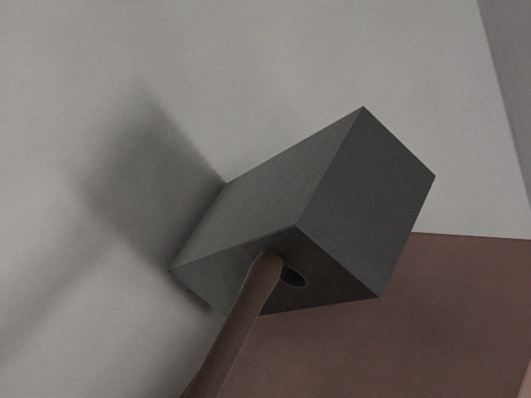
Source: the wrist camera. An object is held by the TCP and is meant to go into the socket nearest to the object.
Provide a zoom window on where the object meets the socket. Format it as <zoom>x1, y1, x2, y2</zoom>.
<zoom>170, 228, 340, 398</zoom>
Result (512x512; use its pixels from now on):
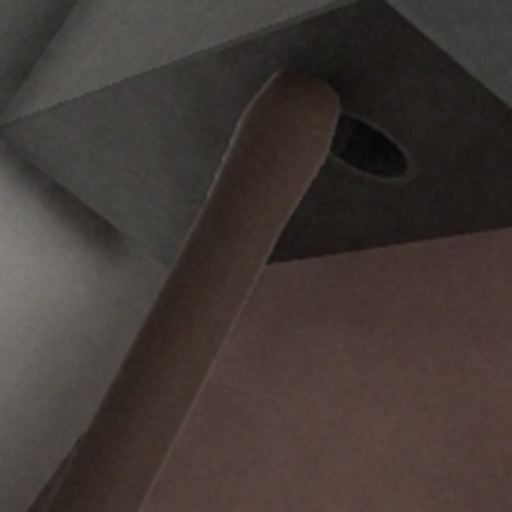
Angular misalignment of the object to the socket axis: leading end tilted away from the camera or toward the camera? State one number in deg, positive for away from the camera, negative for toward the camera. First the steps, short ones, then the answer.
If it were straight, the object would be seen about 65° from end-on
It's seen about 56° from end-on
Its rear end leans 65 - 56 = 9° toward the camera, so its leading end points away from the camera
=> 9
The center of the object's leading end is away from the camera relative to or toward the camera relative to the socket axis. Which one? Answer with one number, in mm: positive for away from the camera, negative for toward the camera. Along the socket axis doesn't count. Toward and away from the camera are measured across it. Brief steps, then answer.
Leading end at (305, 94), socket at (358, 145)
Gap along the axis ≈ 1.5 mm
Pushed straight in, it lands at (312, 81)
Its miss has a component of 32.6 px toward the camera
Scale that way ≈ 4.55 px/mm
Offset = 32.6 / 4.55 = 7.2 mm
=> -7.2
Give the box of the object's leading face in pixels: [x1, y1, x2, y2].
[268, 66, 342, 121]
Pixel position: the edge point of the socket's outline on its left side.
(311, 118)
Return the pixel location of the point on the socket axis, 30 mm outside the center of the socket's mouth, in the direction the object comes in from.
(203, 428)
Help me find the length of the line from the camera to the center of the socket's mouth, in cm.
17.4 cm
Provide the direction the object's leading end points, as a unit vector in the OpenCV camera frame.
[0.39, -0.68, 0.63]
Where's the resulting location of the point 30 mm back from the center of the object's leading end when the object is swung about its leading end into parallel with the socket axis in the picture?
(138, 385)
